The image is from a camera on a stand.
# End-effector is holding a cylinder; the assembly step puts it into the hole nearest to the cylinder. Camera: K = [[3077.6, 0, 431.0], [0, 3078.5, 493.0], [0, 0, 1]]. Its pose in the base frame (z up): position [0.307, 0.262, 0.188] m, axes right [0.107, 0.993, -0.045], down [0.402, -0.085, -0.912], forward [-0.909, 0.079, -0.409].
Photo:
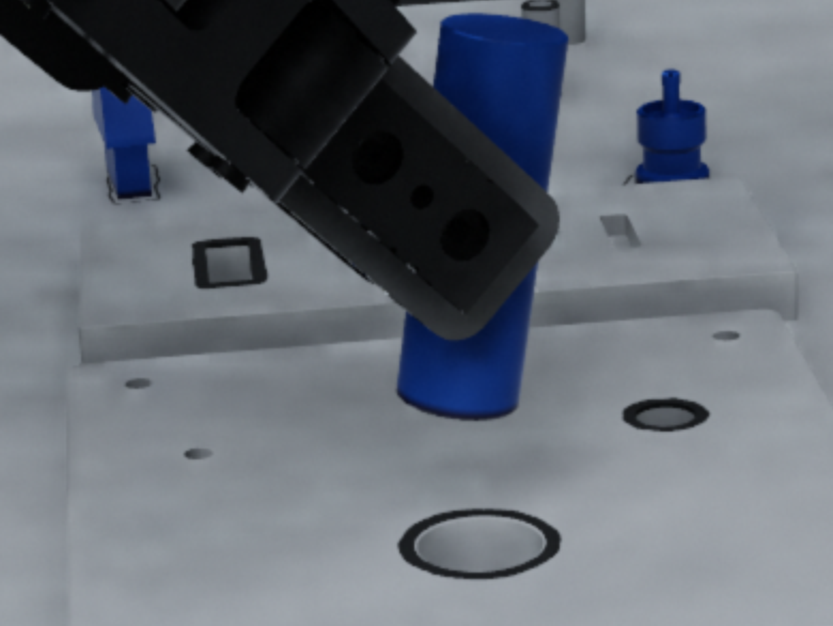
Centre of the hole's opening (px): (479, 543)
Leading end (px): (457, 400)
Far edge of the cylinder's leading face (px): (455, 380)
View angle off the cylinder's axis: 71°
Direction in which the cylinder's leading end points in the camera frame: [-0.12, 0.93, 0.35]
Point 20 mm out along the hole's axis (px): (474, 403)
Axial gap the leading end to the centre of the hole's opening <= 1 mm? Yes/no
No
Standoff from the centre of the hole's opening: 20.8 mm
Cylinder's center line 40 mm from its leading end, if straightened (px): (443, 102)
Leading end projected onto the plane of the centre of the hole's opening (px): (463, 545)
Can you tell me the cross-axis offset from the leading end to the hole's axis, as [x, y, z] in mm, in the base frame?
[-0.4, 2.2, 0.0]
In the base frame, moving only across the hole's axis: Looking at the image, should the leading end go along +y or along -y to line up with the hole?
+y
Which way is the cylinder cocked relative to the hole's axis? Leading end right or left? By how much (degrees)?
Left, 9°
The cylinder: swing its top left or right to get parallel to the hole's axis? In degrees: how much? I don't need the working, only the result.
Left, 9°
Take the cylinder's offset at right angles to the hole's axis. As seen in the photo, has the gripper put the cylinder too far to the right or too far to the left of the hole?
It has put it too far to the left.
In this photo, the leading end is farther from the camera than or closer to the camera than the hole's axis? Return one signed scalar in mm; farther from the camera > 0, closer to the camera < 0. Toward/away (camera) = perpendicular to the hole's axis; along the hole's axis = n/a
-0.6
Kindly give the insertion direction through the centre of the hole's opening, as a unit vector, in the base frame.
[0.00, 0.00, -1.00]
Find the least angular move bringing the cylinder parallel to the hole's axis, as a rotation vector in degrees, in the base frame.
[10, 3, 0]
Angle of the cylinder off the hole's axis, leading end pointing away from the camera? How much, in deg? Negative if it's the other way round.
-4
